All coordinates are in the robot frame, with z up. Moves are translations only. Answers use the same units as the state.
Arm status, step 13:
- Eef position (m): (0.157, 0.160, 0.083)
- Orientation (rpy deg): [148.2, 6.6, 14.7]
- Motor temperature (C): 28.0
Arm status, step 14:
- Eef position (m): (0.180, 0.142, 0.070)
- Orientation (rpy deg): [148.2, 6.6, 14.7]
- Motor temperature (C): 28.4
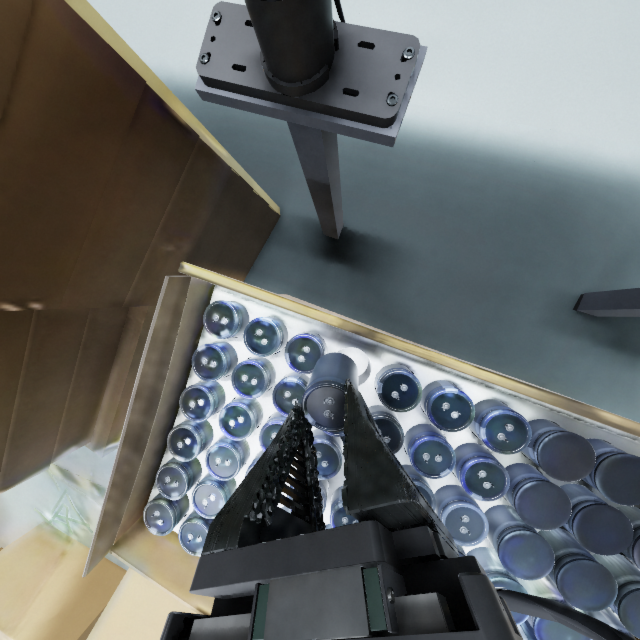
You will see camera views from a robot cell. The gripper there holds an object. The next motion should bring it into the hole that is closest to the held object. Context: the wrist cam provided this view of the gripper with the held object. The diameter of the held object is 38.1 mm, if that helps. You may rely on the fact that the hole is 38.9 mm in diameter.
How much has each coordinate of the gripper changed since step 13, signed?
(0.023, -0.018, -0.013)
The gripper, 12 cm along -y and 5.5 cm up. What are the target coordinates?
(0.180, 0.022, 0.125)
